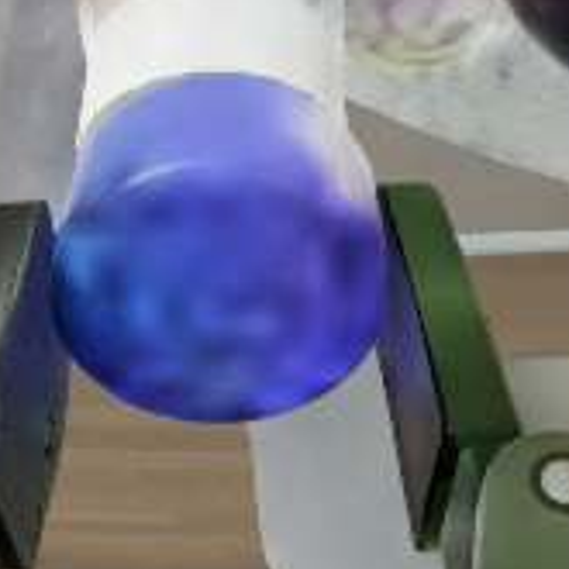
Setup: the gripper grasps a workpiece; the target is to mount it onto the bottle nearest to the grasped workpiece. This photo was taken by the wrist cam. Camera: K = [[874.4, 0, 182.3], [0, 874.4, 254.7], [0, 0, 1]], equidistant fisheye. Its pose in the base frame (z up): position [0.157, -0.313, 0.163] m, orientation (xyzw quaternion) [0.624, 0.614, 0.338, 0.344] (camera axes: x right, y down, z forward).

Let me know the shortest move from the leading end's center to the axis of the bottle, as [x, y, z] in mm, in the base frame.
[-0.4, -0.8, 0.0]
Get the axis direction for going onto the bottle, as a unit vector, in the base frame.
[0.00, 0.00, -1.00]
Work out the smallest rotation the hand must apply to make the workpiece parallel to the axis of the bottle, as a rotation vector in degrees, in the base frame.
[-2, 18, 0]
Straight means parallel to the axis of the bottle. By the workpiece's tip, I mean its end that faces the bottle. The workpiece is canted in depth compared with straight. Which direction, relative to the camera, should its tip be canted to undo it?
Toward the camera
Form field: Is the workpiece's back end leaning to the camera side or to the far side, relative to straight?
The back end leans 18.2° to the camera side.
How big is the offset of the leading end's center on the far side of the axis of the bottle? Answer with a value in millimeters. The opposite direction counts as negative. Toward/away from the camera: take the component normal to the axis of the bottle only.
0.4
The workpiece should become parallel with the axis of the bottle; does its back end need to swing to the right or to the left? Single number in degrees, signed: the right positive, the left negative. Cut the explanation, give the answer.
1.8
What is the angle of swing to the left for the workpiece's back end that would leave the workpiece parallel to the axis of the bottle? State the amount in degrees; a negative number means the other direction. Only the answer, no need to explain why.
-1.8
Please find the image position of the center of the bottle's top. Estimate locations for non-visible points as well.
[214, 171]
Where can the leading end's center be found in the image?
[221, 218]
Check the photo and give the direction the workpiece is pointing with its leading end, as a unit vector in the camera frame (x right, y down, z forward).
[0.05, -0.64, 0.77]
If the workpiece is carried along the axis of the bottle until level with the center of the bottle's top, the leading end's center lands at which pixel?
[220, 173]
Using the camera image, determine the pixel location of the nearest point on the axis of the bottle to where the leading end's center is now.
[215, 216]
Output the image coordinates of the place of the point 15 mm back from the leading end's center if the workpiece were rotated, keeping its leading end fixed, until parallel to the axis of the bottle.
[224, 326]
